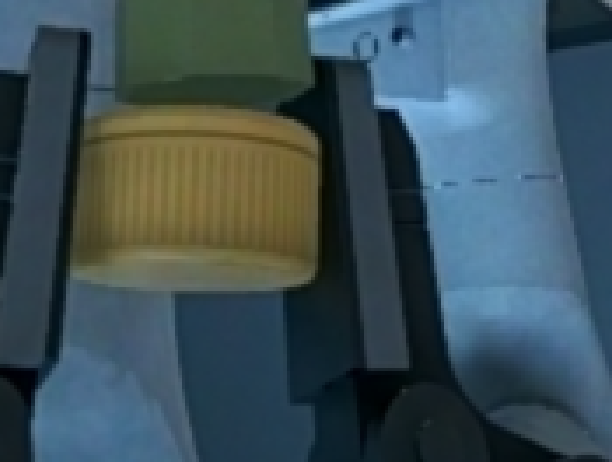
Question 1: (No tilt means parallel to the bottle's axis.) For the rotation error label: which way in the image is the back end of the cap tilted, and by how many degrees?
Left, 5°

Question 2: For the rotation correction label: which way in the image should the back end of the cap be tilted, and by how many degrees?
Right, 5°

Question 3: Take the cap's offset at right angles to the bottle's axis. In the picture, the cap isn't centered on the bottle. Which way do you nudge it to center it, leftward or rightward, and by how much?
Rightward, 2.5 mm

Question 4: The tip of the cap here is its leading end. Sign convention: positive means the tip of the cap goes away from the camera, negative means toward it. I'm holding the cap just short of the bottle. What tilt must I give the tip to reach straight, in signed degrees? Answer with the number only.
-5

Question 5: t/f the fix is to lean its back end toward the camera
false
